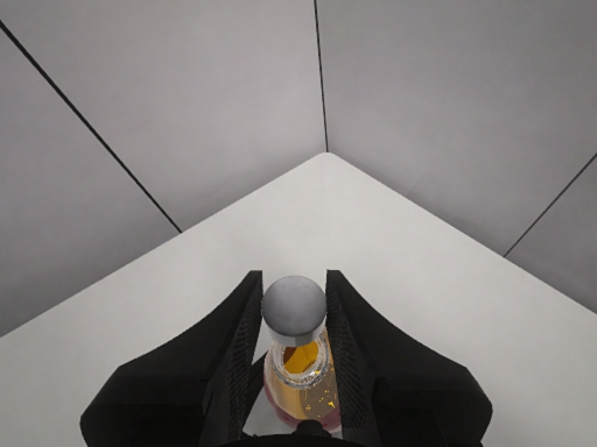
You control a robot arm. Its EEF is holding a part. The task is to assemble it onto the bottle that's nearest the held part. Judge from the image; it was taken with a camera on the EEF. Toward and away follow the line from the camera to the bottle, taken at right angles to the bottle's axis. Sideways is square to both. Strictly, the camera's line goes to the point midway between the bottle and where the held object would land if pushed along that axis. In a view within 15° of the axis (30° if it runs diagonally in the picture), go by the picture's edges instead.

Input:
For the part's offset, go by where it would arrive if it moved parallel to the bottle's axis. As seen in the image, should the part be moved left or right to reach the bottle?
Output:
Left
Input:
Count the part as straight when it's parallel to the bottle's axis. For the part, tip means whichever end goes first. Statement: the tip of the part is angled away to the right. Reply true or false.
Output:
false
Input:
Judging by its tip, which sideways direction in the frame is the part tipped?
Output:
Left
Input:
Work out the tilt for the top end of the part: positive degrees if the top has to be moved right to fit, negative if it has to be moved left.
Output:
-11°
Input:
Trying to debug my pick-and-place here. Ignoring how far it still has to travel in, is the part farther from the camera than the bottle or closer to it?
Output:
Farther
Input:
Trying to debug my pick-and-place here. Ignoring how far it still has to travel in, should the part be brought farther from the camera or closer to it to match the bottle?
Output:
Closer
